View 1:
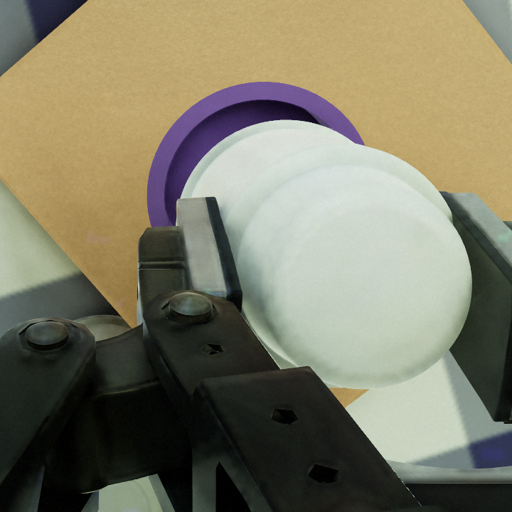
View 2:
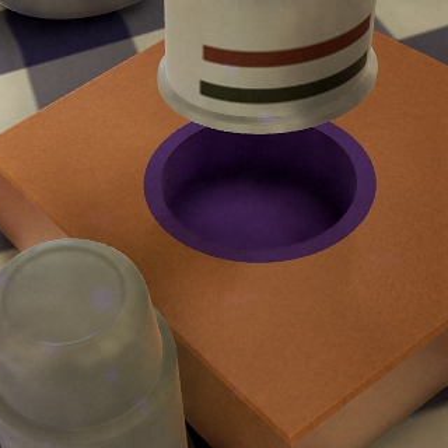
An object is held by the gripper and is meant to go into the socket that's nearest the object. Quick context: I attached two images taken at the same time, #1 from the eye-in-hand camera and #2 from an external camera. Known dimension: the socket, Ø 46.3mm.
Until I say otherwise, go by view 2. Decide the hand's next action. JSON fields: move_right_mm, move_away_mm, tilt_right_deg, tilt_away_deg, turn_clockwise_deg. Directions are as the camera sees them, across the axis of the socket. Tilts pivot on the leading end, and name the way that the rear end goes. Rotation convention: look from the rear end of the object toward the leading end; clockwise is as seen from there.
{"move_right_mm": -0.2, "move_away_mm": 0.6, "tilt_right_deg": 1, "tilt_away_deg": -6, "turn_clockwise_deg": 0}
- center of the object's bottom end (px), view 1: (282, 227)
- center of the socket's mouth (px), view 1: (260, 195)
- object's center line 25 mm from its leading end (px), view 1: (306, 244)
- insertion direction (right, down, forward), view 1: [0.03, -0.20, 0.98]
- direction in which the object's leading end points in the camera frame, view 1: [0.03, -0.10, 0.99]
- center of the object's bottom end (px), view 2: (263, 77)
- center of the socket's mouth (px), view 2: (255, 178)
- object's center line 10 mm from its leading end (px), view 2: (265, 35)
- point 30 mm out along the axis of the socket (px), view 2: (261, 79)
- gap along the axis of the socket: 31 mm
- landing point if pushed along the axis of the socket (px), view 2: (256, 179)
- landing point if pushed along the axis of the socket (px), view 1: (260, 197)
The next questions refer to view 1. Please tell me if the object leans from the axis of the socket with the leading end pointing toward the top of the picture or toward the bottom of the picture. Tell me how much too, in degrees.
6° down
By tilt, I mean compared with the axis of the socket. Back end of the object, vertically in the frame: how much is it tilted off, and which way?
6°, up
